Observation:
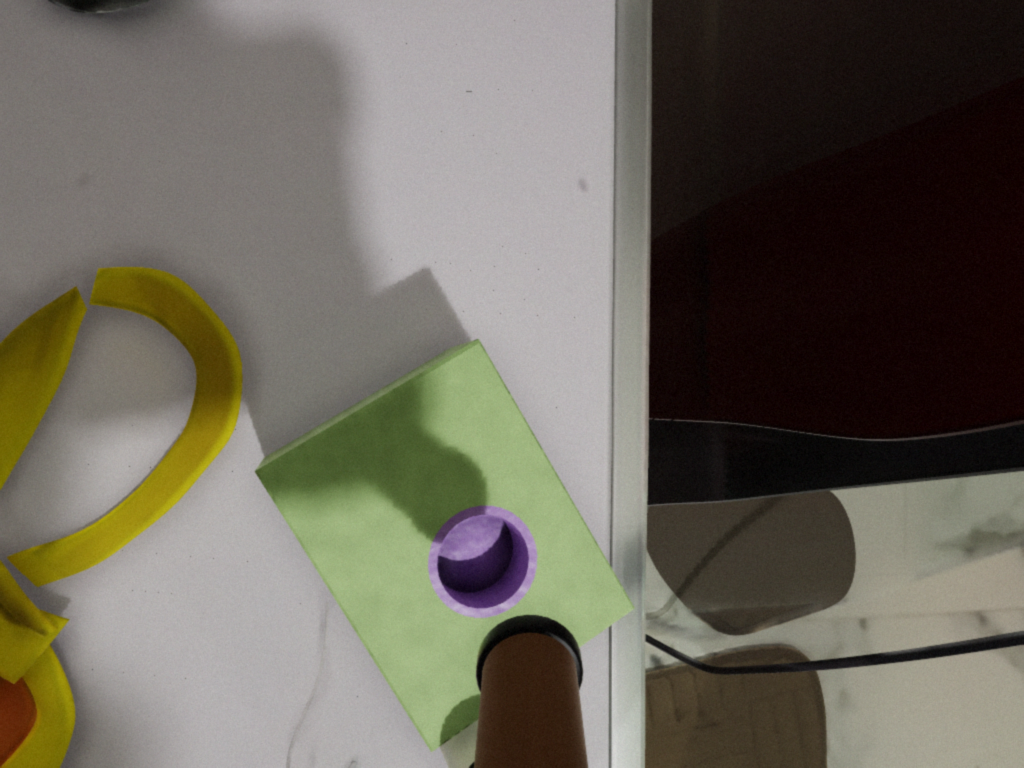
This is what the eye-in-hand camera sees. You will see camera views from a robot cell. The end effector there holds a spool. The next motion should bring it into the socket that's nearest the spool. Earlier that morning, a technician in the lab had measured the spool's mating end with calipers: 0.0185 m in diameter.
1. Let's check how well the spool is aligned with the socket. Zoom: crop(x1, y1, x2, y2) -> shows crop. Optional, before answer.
crop(280, 358, 690, 768)
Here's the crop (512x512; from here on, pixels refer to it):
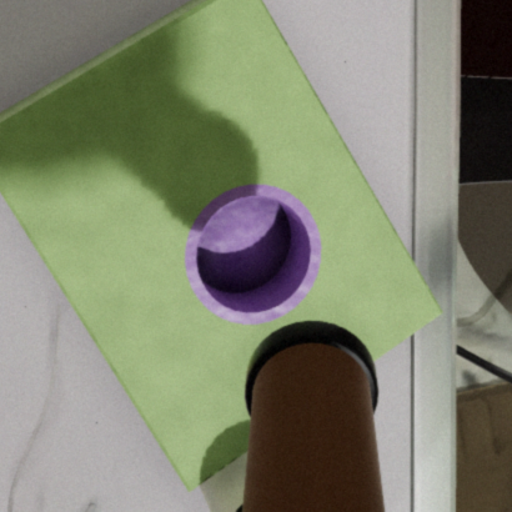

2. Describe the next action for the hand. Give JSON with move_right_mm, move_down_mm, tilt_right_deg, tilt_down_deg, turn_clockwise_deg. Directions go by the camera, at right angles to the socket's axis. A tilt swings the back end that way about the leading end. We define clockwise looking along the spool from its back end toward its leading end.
{"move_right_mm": 0.5, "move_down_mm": -9.1, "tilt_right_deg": 13, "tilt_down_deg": -14, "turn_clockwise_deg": 0}

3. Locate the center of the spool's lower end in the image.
(311,377)

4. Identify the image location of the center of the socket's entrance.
(254,254)

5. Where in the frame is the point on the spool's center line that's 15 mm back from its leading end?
(313,443)

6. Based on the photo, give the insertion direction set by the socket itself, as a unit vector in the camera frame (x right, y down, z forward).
[-0.24, 0.01, 0.97]

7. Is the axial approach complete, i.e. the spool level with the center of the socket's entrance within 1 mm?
No

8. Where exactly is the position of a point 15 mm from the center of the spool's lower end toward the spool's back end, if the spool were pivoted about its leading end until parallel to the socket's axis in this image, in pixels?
(341,415)

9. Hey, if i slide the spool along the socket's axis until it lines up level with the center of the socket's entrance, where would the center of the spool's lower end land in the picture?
(251,304)

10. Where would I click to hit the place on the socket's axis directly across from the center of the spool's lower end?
(314,313)

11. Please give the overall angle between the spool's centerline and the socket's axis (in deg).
19

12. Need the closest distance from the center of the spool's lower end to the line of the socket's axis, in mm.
9.1
